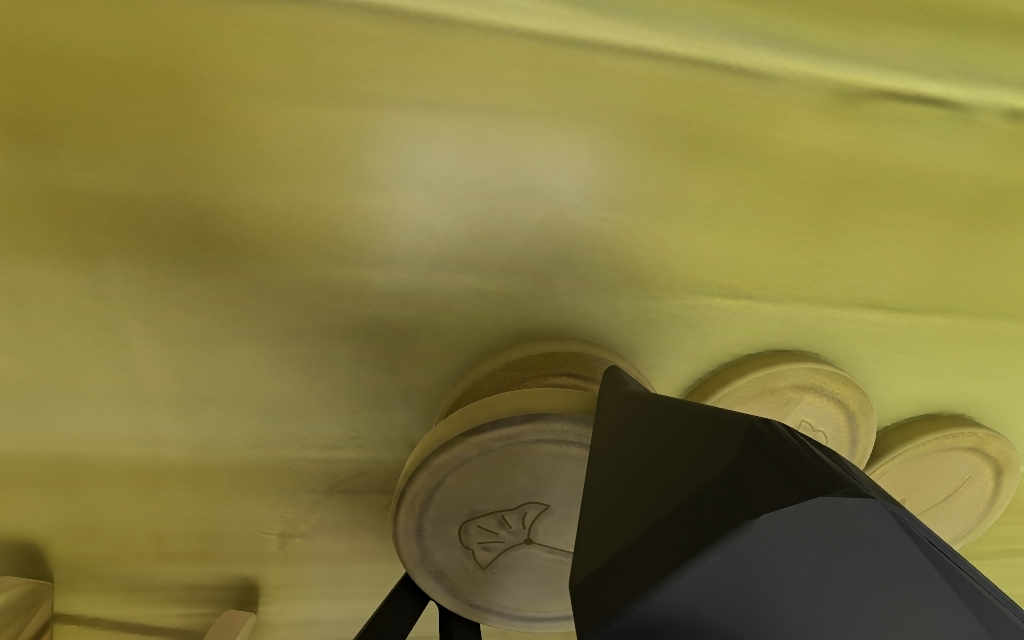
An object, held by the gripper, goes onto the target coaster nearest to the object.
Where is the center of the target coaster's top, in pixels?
(552, 456)
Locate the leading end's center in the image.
(542, 508)
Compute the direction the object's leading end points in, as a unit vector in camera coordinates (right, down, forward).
[0.01, -0.37, 0.93]
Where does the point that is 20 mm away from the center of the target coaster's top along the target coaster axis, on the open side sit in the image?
(566, 506)
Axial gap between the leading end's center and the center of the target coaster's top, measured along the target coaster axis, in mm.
20.0 mm
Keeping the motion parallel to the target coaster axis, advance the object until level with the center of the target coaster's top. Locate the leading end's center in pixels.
(532, 458)
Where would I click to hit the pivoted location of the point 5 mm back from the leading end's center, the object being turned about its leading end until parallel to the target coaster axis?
(545, 524)
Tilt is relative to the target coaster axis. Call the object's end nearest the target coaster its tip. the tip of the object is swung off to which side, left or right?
right
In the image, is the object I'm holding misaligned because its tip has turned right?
Yes
